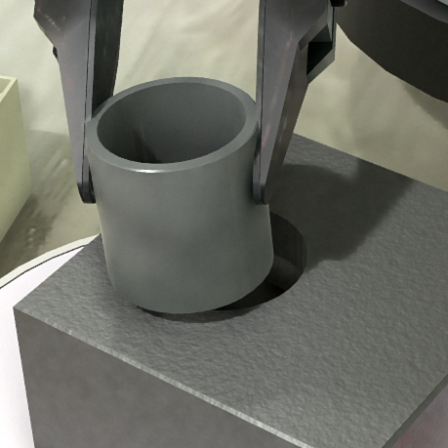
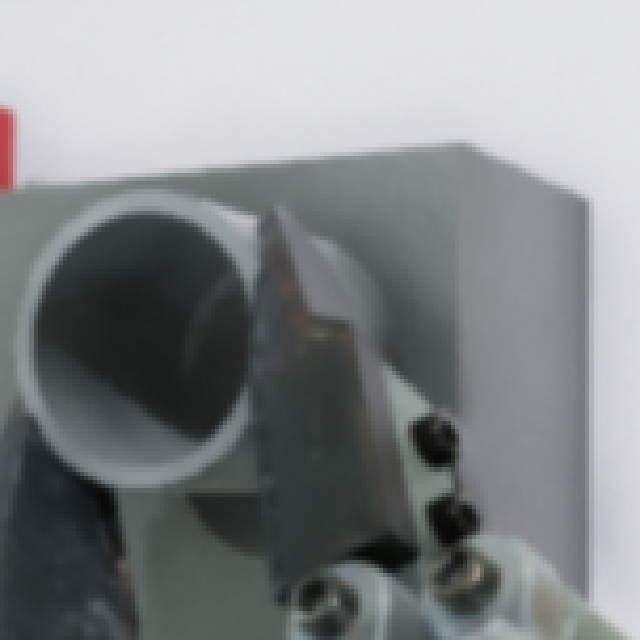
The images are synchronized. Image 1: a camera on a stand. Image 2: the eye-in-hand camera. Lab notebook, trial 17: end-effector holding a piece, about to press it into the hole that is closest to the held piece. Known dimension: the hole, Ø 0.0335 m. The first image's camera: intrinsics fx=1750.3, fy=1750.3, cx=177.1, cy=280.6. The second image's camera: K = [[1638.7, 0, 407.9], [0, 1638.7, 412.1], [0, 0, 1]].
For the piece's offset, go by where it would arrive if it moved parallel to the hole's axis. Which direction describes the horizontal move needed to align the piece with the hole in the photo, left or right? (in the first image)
Right
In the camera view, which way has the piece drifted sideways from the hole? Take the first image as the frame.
To the left
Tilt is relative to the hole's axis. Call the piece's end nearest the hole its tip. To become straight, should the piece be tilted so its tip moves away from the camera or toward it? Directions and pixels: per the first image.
It should be tilted so its tip moves away from the camera.
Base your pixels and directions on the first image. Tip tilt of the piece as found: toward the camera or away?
As found, the tip is tilted 3° toward the camera.
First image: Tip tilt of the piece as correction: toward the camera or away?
As correction, the tip should be tilted 3° away from the camera.
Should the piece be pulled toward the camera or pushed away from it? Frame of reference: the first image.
pushed
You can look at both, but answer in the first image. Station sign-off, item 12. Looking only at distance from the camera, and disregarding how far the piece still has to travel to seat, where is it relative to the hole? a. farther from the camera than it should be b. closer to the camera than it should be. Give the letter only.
b
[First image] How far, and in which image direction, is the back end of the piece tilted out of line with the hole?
3° to the left
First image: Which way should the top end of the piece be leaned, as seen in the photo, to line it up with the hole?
Right
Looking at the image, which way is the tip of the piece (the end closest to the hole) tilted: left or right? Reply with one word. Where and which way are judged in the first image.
right
